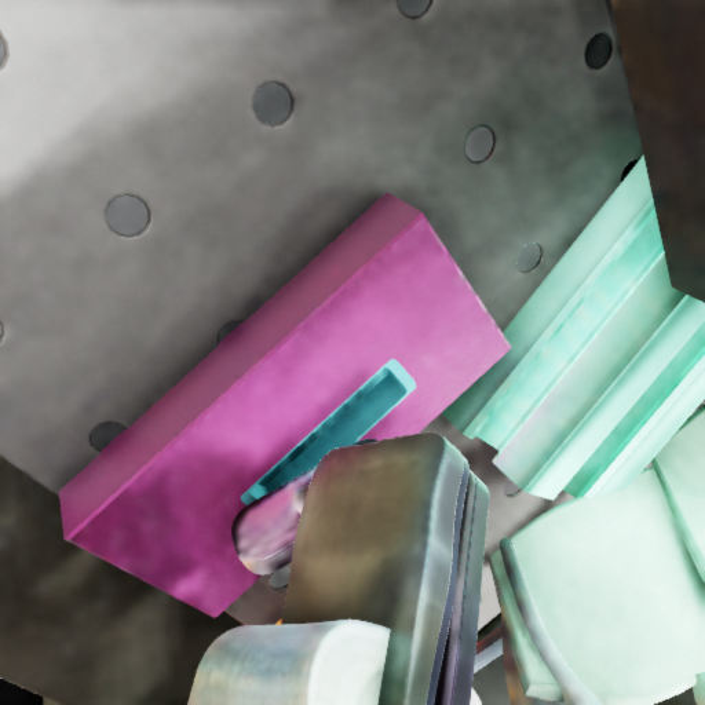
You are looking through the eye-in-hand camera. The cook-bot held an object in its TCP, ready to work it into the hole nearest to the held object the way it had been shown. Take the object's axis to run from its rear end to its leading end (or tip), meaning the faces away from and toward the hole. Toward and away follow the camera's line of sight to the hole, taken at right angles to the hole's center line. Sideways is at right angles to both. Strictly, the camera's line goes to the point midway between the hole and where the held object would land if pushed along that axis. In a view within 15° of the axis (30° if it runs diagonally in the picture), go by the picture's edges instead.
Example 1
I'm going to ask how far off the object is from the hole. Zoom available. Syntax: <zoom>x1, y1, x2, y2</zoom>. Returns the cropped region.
<zoom>80, 270, 470, 660</zoom>
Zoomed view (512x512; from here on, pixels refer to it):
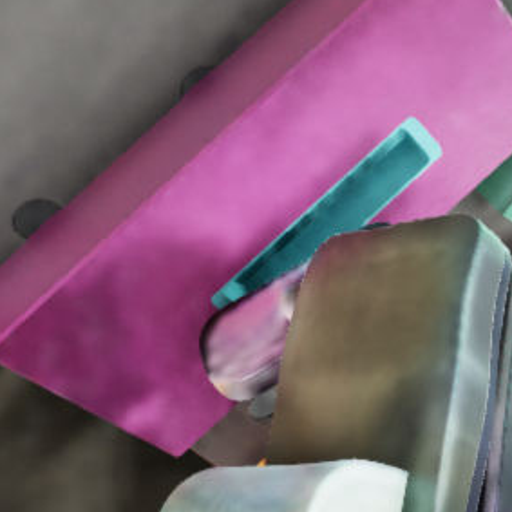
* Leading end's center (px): [297, 276]
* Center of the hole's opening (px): [329, 224]
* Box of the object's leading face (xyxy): [197, 212, 393, 339]
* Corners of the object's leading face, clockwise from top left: [197, 319], [381, 212], [393, 235], [213, 339]
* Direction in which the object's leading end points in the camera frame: [-0.34, -0.49, 0.80]
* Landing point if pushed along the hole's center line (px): [285, 255]

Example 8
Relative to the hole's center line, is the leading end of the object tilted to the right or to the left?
Right

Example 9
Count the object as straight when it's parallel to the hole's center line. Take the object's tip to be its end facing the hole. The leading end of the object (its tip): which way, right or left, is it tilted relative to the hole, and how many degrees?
Right, 5°

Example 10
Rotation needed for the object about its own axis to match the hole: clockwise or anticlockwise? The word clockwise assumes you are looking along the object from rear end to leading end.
Anticlockwise

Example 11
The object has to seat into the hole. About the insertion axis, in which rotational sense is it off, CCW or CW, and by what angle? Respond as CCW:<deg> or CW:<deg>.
CW:12

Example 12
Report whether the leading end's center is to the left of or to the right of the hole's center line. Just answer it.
Left

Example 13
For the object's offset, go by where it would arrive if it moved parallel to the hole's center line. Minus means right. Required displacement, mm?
-6.6 mm
